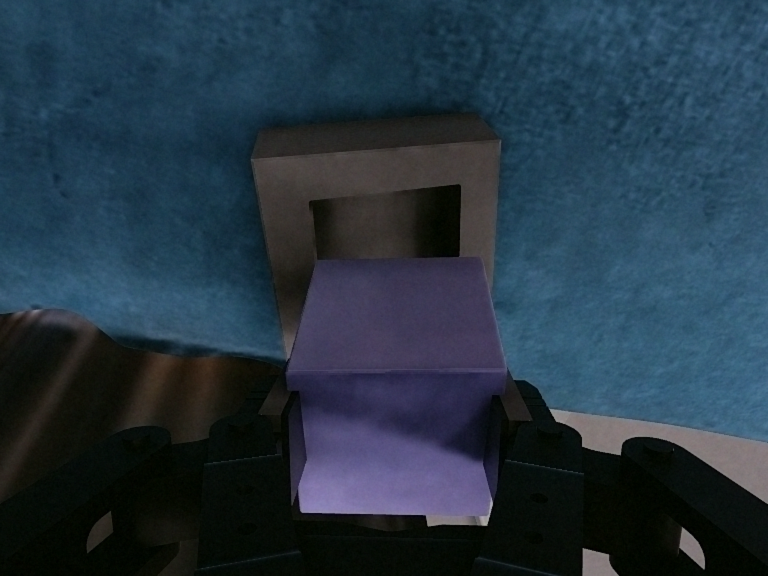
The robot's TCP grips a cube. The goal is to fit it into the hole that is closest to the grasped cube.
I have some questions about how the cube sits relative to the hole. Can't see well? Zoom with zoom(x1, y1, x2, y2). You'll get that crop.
zoom(140, 170, 510, 540)
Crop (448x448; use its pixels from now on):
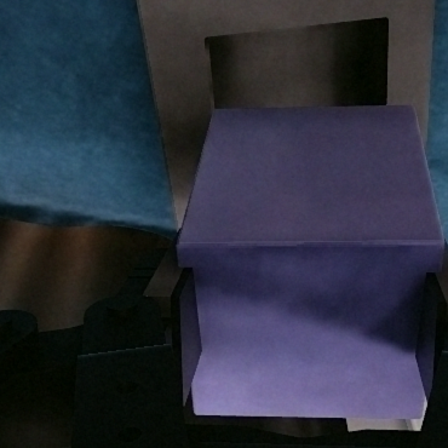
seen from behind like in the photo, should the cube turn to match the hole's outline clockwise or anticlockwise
anticlockwise
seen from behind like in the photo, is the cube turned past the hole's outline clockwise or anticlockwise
clockwise
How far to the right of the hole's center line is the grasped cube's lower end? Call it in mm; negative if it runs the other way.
-1.3
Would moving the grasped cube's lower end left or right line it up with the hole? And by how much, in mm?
right, 1.3 mm
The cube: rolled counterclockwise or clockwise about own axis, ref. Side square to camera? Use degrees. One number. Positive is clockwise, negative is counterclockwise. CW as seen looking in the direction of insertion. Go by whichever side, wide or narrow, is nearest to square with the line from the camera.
-2
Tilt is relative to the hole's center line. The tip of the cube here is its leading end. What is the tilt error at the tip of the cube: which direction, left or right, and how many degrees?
Right, 8°
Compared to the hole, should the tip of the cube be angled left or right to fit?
Left.
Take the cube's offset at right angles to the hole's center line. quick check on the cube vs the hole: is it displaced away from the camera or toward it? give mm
away from the camera, 5.8 mm
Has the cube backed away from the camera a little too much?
Yes
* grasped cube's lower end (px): [311, 188]
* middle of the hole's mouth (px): [298, 109]
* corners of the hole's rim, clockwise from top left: [199, 33], [388, 17], [385, 175], [219, 191]
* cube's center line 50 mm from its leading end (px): [306, 330]
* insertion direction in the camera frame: [-0.10, -0.52, 0.85]
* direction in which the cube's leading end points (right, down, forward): [0.04, -0.53, 0.84]
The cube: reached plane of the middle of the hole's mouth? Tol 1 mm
no
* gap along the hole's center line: 33.0 mm
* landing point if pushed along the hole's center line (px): [298, 126]
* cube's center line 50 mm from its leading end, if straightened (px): [340, 326]
